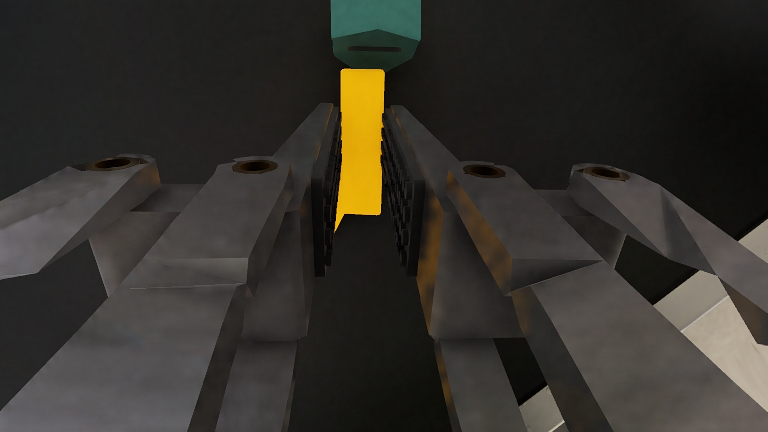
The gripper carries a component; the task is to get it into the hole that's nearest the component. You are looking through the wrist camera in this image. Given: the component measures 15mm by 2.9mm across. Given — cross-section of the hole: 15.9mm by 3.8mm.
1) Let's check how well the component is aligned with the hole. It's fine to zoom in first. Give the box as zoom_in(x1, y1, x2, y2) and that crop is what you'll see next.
zoom_in(260, 30, 480, 250)
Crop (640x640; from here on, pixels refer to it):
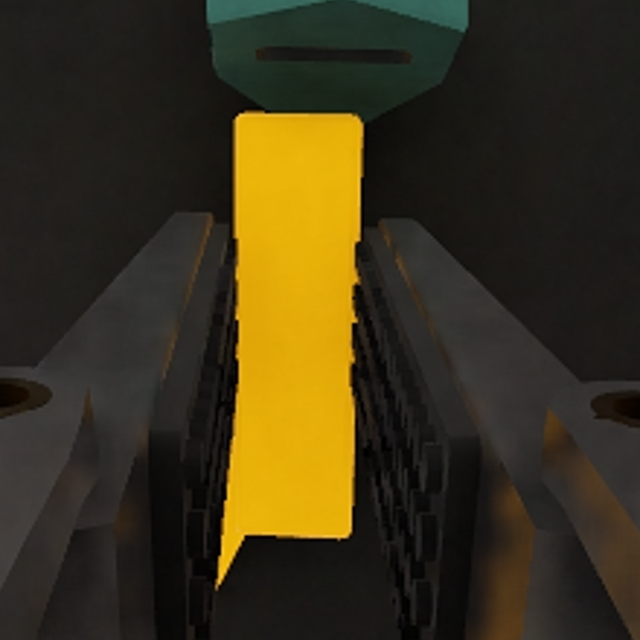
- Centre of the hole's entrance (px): (334, 55)
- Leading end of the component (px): (298, 114)
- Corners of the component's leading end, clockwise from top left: (233, 111), (360, 113), (362, 117), (237, 115)
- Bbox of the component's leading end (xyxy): [233, 111, 362, 117]
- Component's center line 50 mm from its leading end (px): (292, 527)
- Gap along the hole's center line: 4.5 mm
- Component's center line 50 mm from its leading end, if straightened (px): (300, 537)
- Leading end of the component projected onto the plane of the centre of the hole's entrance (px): (298, 75)
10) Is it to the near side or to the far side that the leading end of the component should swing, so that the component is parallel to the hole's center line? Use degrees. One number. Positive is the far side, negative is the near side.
+9
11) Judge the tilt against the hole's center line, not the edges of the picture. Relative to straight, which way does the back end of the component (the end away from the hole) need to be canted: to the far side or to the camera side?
Camera side
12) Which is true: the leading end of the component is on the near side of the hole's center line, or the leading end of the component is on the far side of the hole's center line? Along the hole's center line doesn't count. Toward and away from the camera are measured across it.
Far side
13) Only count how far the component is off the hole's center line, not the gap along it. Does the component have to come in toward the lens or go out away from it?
in
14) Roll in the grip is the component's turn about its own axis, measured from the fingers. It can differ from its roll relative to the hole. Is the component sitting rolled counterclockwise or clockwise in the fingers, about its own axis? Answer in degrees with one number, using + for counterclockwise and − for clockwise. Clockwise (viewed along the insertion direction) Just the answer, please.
+9
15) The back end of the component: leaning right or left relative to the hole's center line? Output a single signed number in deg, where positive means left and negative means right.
+1
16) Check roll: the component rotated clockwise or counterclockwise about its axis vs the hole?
Counterclockwise
